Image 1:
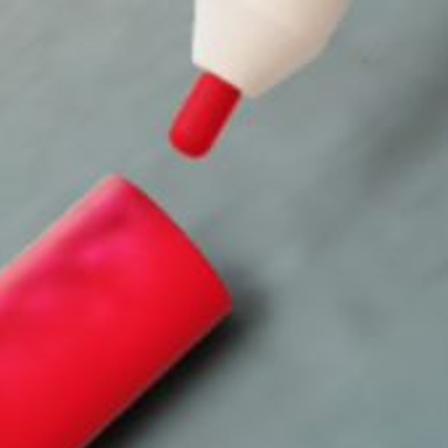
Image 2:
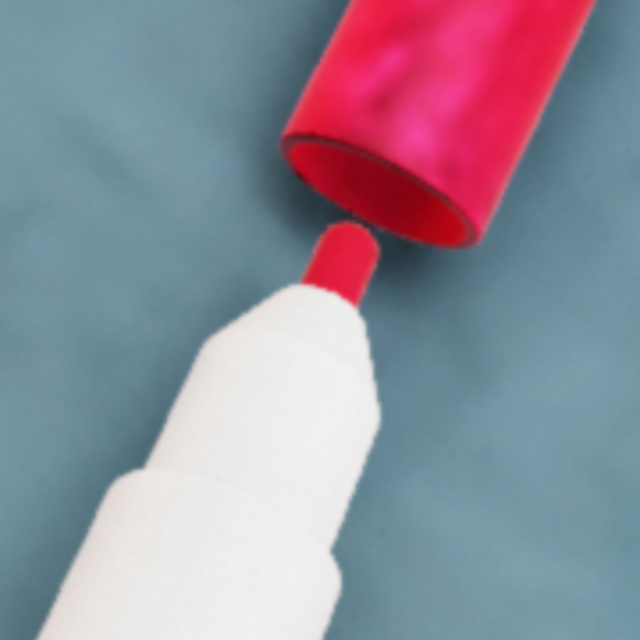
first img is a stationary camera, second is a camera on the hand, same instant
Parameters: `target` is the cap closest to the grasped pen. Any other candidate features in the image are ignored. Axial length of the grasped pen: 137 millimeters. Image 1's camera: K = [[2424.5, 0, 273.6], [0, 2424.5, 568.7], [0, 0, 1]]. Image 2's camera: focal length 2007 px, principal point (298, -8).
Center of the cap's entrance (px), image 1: (172, 241)
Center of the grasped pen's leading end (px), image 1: (181, 153)
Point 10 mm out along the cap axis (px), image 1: (256, 164)
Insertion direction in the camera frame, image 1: [-0.72, 0.68, -0.10]
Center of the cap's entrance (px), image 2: (377, 194)
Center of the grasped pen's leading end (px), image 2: (355, 232)
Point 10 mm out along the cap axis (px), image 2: (314, 321)
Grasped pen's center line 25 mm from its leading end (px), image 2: (216, 557)
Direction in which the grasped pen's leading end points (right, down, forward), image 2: [0.34, -0.67, 0.66]
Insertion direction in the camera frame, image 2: [0.44, -0.82, 0.36]
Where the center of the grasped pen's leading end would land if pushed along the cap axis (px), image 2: (387, 168)
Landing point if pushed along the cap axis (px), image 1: (138, 192)
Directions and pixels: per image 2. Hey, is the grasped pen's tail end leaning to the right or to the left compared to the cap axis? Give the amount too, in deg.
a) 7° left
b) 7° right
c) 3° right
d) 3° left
c
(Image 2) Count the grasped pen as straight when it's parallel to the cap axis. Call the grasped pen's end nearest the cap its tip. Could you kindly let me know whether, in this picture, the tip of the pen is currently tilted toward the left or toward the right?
The tip is tilted toward the left.
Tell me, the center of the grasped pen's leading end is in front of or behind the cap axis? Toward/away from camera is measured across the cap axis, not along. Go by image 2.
In front
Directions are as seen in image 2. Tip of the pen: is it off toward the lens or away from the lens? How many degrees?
Away from the lens, 20°
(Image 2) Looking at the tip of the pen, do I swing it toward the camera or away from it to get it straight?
Toward
